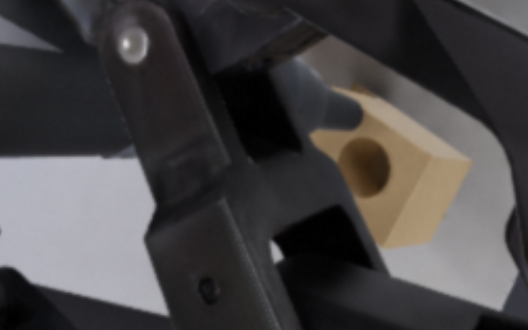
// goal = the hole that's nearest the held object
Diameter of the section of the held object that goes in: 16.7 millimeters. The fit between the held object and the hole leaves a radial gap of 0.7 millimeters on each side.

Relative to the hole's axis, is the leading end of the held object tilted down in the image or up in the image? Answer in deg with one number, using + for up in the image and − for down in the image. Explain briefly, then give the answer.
Leading end at (348, 114)
50 mm back along its center line: (254, 90)
If it were straight, that would be at (265, 97)
The difference has a component of 5.1 px up in the image
At about 4.06 px/mm, that's 5.1 / 4.06 = 1.3 mm
Its back end leans asin(1.3 / 50) = 1° that way, so its leading end points down in the image
So: -1

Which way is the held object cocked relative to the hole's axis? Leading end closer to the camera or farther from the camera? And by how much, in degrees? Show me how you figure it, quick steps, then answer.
If it were straight, the held object would be seen about 25° from end-on
It's seen about 29° from end-on
Its back end leans 29 - 25 = 4° farther from the camera, so its leading end points closer to the camera
So: closer, 4°
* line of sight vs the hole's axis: 24°
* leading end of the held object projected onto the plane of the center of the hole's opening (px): (368, 118)
